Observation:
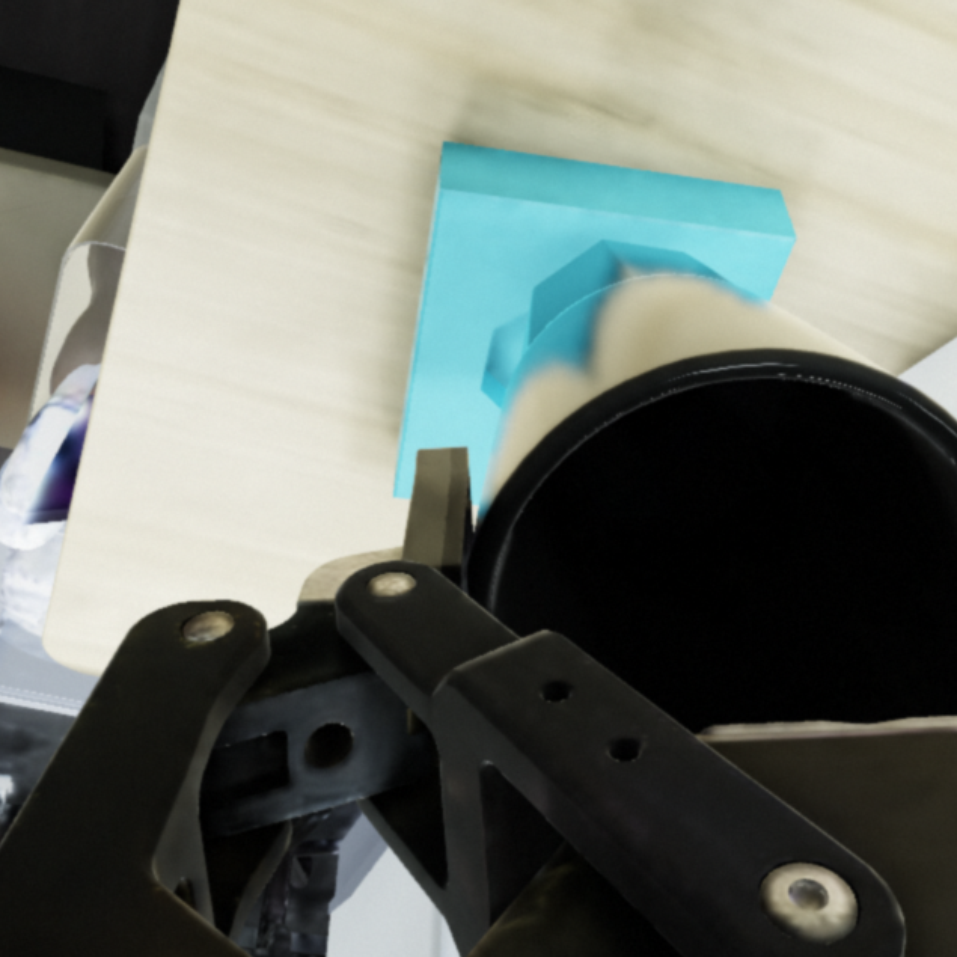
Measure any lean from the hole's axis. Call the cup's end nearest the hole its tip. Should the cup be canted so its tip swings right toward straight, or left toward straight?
Right
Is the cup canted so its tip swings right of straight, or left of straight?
Left
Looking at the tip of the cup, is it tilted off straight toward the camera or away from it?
Away
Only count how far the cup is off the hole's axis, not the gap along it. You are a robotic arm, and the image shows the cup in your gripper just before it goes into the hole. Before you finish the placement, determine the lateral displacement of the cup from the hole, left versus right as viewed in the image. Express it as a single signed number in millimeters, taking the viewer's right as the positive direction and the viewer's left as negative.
+11.6 mm
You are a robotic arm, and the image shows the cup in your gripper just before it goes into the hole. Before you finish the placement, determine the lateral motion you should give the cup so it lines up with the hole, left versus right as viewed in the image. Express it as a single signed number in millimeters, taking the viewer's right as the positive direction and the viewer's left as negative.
-11.6 mm
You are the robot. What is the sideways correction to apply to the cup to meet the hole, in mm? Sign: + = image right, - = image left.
-11.6 mm
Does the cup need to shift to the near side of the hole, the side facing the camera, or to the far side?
far
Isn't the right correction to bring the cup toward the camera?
No
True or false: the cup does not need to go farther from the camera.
False
